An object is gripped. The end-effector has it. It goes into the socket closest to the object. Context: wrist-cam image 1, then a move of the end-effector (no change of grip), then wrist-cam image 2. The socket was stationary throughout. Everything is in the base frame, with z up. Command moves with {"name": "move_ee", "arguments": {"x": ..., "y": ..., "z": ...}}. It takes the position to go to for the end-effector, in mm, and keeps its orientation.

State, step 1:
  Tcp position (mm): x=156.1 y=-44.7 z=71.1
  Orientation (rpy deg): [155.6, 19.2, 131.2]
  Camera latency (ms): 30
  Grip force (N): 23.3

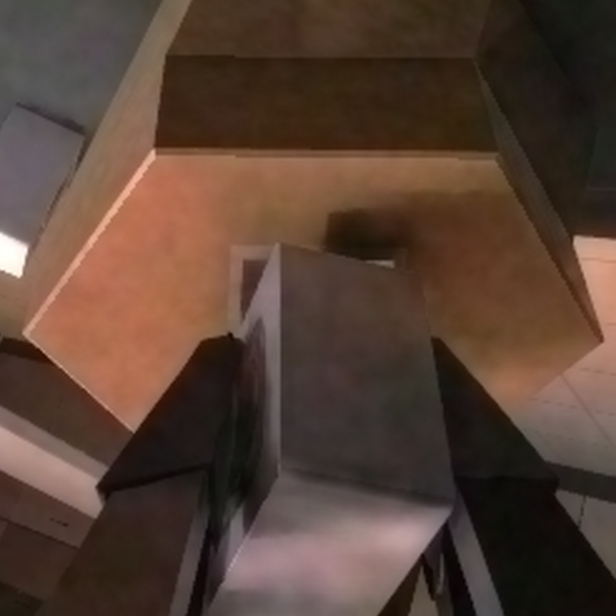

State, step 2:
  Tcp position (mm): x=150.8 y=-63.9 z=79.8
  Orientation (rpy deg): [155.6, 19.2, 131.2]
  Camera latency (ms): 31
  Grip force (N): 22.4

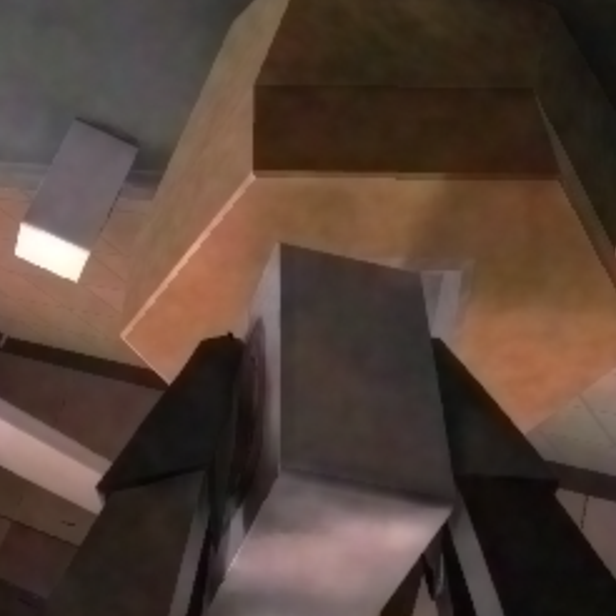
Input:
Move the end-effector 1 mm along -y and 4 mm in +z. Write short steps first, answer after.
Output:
Now at x=150.8 y=-63.9 z=79.8
Move by x=0.0 y=-1.0 z=4.0
x: 150.8 + 0.0 = 150.8
y: -63.9 - 1.0 = -64.9
z: 79.8 + 4.0 = 83.8
So: {"name": "move_ee", "arguments": {"x": 150.8, "y": -64.9, "z": 83.8}}
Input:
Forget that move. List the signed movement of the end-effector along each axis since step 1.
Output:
x=-5.3 y=-19.2 z=8.7
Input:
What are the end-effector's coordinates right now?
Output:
x=150.8 y=-63.9 z=79.8
